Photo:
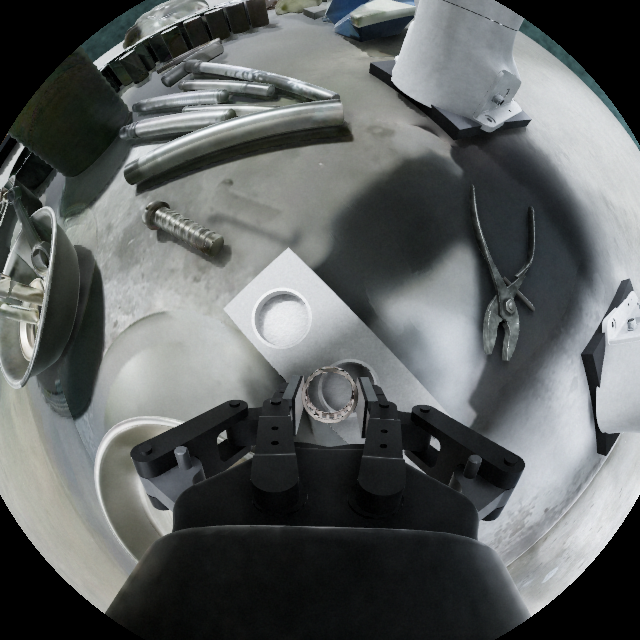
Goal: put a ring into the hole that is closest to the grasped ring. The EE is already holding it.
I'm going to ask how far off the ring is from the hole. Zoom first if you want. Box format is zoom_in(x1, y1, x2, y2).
zoom_in(260, 320, 410, 470)
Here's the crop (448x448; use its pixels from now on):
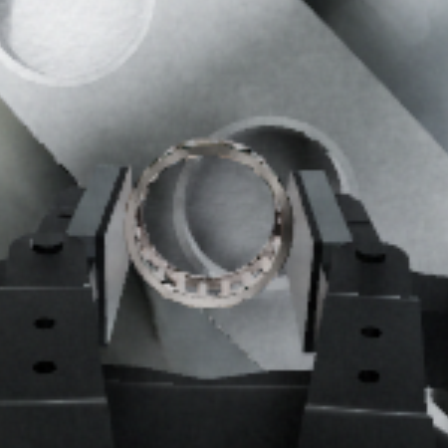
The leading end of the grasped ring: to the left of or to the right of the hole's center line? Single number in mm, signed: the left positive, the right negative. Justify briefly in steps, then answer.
Leading end at (208, 213), hole at (267, 209)
Gap along the axis ≈ 3.9 mm
Pushed straight in, it lands at (208, 210)
Its miss has a component of 58.9 px to the left
Scale that way ≈ 4.47 px/mm
Offset = 58.9 / 4.47 = 13.2 mm
So: 13.2
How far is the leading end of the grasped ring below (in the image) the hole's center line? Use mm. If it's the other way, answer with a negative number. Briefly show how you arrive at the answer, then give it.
Leading end at (208, 213), hole at (267, 209)
Gap along the axis ≈ 3.9 mm
Pushed straight in, it lands at (208, 210)
Its miss has a component of 0.4 px toward the bottom of the picture
Scale that way ≈ 4.37 px/mm
Offset = 0.4 / 4.37 = 0.1 mm
So: 0.1
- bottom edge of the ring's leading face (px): (208, 286)
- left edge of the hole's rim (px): (182, 210)
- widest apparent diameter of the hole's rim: 170 px
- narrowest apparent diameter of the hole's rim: 163 px
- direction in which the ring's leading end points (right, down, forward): [0.04, 0.12, 0.99]
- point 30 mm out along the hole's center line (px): (280, 235)
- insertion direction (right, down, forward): [0.03, 0.12, 0.99]
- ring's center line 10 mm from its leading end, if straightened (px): (208, 221)
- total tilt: 0°
